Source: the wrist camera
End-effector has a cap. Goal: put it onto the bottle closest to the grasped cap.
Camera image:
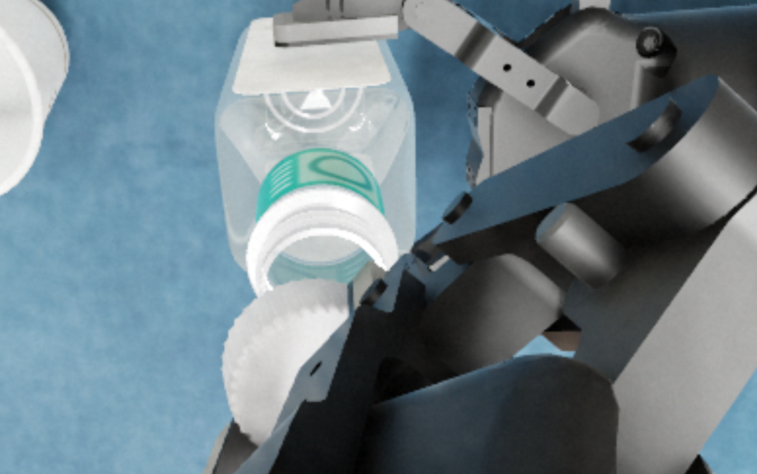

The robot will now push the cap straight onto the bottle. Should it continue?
No. Tilt the cap's back end 11 degrees to the left and 3 degrees away from the viewer, pivoting on its leading end. Move the cap 3.8 mm to the right and 4.8 mm toward the viewer. Then push it straight on.

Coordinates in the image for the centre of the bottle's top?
[323, 288]

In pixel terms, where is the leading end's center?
[308, 356]

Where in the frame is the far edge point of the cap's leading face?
[311, 429]

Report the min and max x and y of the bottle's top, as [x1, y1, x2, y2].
[258, 227, 388, 344]

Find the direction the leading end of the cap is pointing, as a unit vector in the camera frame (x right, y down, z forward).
[-0.19, -0.41, 0.89]

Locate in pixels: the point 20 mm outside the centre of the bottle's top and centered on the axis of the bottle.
[325, 331]

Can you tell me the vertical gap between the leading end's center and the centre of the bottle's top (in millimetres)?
22.1

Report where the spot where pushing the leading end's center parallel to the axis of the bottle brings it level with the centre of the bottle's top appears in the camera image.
[307, 306]
